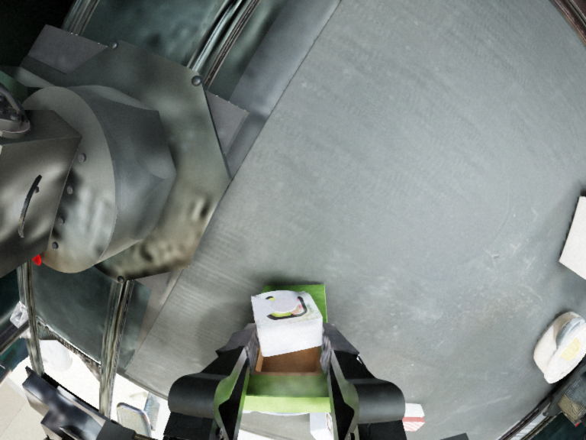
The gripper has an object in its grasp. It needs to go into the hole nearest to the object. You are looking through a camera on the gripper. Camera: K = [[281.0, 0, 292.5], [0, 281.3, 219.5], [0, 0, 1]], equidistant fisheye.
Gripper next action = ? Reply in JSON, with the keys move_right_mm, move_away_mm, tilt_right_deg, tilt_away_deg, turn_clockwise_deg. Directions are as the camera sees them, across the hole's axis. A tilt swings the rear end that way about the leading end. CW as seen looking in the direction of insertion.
{"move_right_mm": -0.2, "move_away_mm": -0.1, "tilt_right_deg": 0, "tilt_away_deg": 0, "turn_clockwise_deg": 17}
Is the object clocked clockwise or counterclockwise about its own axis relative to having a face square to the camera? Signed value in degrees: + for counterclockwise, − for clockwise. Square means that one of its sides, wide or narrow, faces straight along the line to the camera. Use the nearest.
9
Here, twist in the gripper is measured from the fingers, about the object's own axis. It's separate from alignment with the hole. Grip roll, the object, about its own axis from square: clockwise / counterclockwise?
counterclockwise
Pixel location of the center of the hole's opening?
(287, 350)
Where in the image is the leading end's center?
(286, 332)
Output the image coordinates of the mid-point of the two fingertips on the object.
(290, 330)
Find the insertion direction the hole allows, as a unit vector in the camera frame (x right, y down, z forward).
[0.06, 0.95, 0.31]
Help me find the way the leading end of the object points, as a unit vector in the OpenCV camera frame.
[0.06, 0.95, 0.30]
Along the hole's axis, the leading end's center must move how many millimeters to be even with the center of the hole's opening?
16.7 mm
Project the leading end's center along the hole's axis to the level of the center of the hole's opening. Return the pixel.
(288, 350)
